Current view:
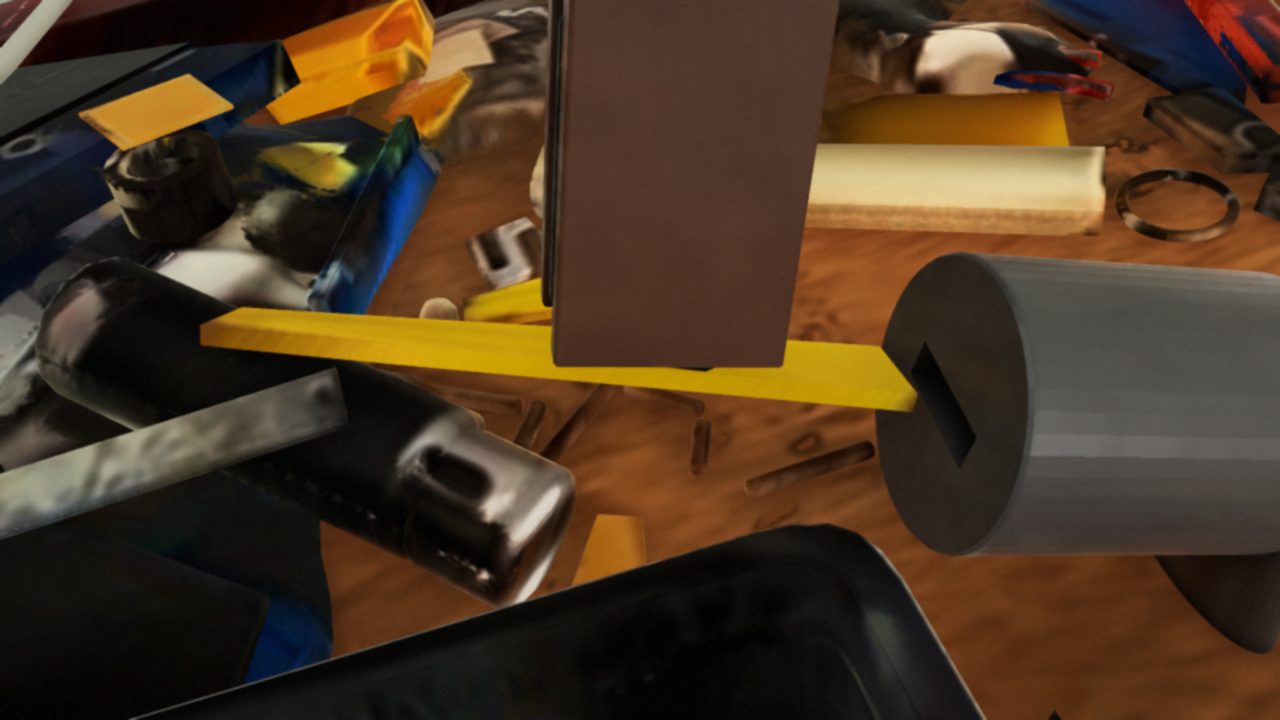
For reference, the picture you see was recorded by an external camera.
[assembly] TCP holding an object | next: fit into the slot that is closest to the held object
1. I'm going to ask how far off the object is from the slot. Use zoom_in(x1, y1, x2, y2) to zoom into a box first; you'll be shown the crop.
zoom_in(770, 260, 1060, 550)
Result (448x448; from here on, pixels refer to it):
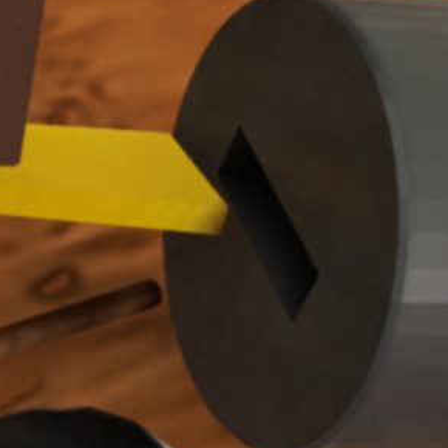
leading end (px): (194, 181)
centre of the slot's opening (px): (265, 221)
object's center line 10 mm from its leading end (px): (79, 172)
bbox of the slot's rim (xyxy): [217, 125, 319, 324]
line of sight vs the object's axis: 68°
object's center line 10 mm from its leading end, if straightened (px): (82, 177)
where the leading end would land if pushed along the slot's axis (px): (273, 184)
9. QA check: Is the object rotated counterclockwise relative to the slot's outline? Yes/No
Yes
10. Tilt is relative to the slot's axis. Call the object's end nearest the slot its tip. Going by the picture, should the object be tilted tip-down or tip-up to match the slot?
tip-up
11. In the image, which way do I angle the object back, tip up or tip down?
Tip up
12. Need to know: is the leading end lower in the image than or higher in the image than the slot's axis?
higher
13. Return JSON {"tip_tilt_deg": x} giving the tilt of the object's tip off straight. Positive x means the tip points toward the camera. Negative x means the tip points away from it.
{"tip_tilt_deg": 4}
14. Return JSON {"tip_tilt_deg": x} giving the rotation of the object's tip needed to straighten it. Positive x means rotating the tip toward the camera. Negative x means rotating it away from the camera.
{"tip_tilt_deg": -4}
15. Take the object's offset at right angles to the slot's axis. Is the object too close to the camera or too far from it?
Too close
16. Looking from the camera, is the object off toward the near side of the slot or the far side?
Near side
